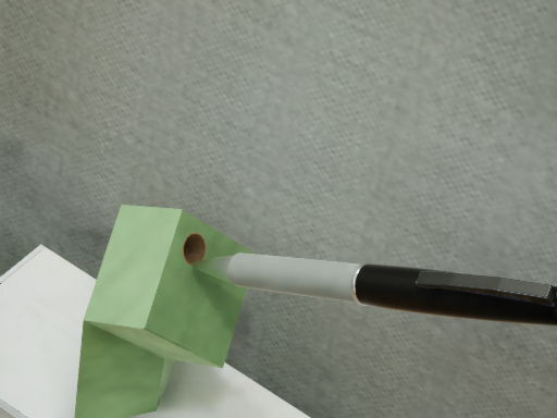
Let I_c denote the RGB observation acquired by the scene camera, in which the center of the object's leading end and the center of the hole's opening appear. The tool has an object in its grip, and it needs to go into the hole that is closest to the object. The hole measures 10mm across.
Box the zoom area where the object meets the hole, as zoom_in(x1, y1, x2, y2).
zoom_in(150, 200, 280, 330)
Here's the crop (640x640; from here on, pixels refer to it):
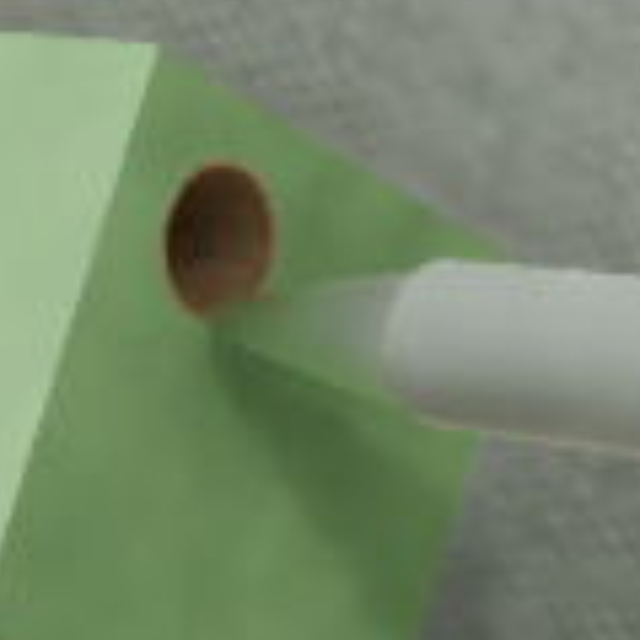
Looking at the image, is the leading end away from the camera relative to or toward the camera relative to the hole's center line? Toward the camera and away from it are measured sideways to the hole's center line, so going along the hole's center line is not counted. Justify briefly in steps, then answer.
Leading end at (218, 317), hole at (218, 241)
Gap along the axis ≈ 2.5 mm
Pushed straight in, it lands at (189, 314)
Its miss has a component of 21.5 px toward the camera
Scale that way ≈ 10.51 px/mm
Offset = 21.5 / 10.51 = 2.0 mm
=> Toward
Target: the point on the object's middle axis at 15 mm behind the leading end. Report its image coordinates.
(391, 337)
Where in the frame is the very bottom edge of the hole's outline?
(210, 319)
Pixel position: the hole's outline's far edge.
(270, 247)
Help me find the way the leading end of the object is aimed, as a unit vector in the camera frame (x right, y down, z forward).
[-0.76, -0.06, 0.64]
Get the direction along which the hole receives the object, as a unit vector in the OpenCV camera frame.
[-0.77, -0.05, 0.64]
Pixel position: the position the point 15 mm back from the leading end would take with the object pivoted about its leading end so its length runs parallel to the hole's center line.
(392, 336)
